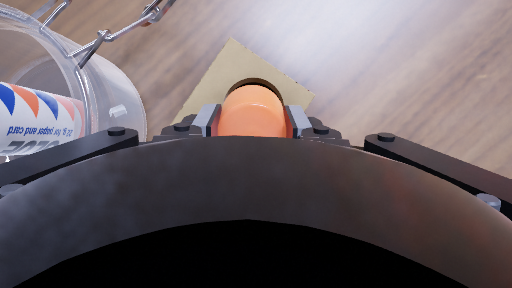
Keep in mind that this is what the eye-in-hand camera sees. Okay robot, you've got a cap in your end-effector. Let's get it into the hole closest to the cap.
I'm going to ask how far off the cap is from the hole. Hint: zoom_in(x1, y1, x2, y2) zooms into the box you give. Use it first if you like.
zoom_in(190, 60, 310, 180)
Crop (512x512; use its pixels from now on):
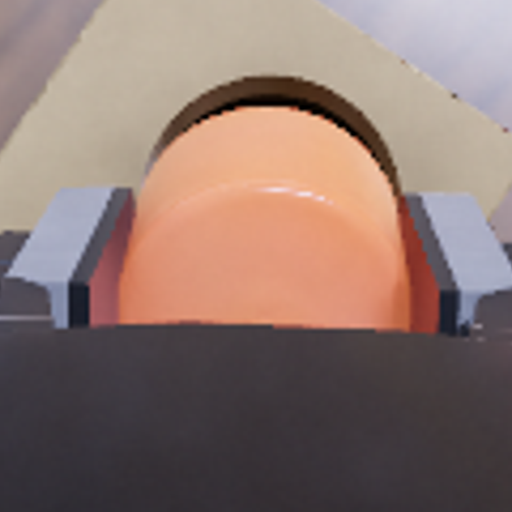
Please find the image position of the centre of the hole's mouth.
[270, 206]
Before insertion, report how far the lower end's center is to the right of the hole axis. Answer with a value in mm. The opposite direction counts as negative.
-0.4
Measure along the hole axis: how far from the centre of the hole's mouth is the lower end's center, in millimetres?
Can't tell exactly when looking along the axis: roughly 0 to 15 mm. A side view would settle it.
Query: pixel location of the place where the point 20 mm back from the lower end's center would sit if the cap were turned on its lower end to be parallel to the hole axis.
[265, 222]
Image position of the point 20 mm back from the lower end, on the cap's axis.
[264, 306]
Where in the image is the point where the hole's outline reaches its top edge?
[270, 74]
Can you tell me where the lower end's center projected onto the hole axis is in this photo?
[270, 199]
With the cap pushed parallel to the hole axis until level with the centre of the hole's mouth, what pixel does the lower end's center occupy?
[266, 241]
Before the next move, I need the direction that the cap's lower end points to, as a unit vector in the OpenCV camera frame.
[0.00, -0.39, 0.92]
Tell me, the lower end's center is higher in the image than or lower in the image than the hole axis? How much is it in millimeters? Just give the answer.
lower, 3.8 mm
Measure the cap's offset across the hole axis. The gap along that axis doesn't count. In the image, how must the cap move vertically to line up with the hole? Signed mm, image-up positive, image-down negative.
+3.8 mm
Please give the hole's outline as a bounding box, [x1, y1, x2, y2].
[139, 74, 401, 337]
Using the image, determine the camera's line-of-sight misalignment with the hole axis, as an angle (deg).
5°
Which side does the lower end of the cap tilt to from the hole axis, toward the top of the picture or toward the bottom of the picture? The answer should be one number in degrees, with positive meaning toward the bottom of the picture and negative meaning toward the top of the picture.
-22
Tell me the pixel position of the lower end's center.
[266, 236]
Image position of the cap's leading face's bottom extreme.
[266, 358]
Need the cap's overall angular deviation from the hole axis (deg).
22°
